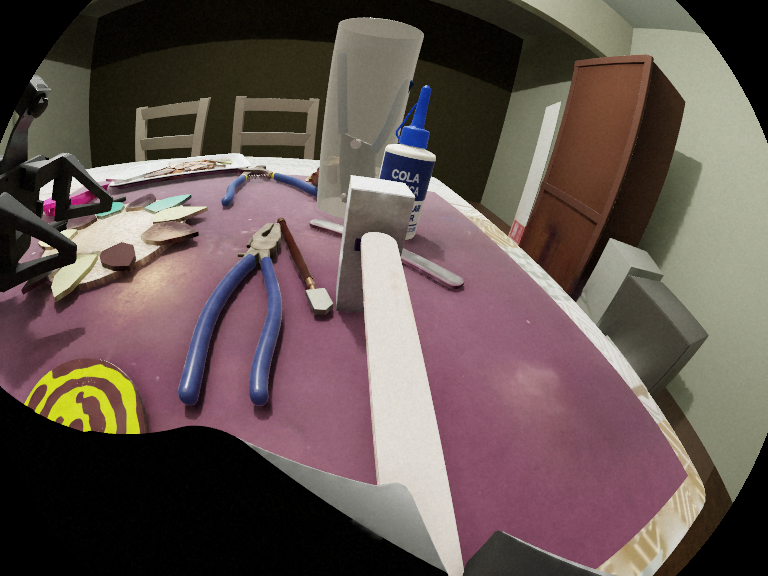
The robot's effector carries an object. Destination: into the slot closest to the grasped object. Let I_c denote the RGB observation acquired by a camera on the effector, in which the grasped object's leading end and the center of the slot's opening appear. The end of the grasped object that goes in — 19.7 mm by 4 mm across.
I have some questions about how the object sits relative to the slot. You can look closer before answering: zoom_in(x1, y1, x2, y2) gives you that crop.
zoom_in(310, 170, 450, 310)
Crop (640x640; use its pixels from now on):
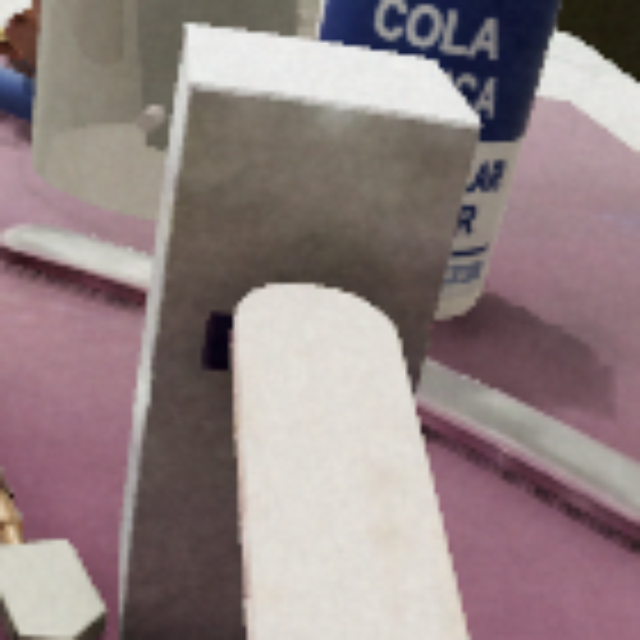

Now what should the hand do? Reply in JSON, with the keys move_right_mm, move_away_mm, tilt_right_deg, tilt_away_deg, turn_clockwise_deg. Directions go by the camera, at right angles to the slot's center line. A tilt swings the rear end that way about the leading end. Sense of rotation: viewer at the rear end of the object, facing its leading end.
{"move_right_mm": -2.8, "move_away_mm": 11.8, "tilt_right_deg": 3, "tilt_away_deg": -6, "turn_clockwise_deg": -1}

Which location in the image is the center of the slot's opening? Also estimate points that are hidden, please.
[298, 350]

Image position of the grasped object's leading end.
[309, 297]

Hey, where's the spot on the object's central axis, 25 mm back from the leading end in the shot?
[326, 416]

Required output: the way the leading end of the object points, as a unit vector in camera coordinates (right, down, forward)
[-0.09, -0.66, 0.74]

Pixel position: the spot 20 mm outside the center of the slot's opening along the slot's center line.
[313, 425]

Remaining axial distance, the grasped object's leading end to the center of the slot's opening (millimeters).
9 mm

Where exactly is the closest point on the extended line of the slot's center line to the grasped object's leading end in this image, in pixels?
[305, 383]

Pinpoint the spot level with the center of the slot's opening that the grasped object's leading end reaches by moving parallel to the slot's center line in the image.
[302, 267]

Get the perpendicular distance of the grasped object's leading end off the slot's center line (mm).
12
